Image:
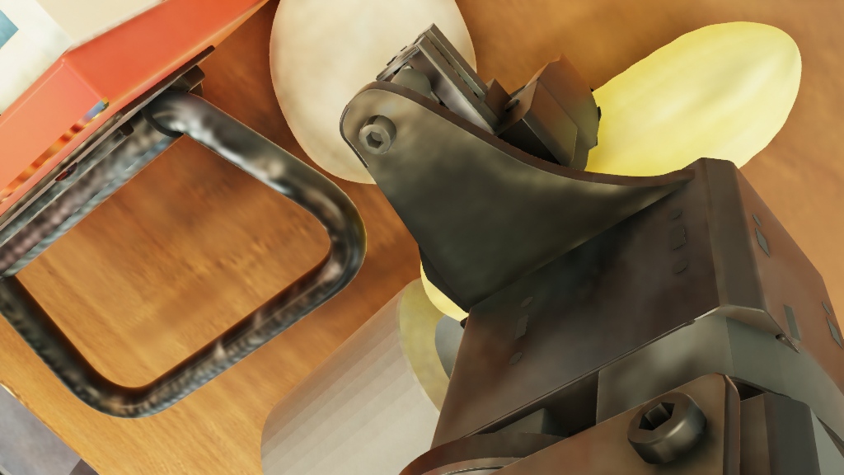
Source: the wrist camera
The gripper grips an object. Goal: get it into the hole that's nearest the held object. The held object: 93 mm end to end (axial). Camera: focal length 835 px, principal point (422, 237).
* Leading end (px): (435, 296)
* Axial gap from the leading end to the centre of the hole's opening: 1.8 mm
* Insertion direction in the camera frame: [-0.65, 0.61, 0.46]
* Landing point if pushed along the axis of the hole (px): (430, 301)
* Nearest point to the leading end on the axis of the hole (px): (491, 364)
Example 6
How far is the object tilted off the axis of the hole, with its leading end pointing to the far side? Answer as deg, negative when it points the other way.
0
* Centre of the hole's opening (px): (486, 368)
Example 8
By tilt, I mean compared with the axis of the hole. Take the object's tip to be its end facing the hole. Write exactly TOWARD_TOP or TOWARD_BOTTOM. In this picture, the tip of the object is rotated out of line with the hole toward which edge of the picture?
TOWARD_TOP
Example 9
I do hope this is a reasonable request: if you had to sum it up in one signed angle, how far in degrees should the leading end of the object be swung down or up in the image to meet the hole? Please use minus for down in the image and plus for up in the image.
-5°
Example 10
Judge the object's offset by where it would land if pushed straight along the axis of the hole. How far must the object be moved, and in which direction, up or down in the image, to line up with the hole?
20.5 mm down
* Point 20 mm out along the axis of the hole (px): (547, 320)
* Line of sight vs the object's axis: 60 degrees
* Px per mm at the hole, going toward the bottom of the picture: 4.3
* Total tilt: 5 degrees
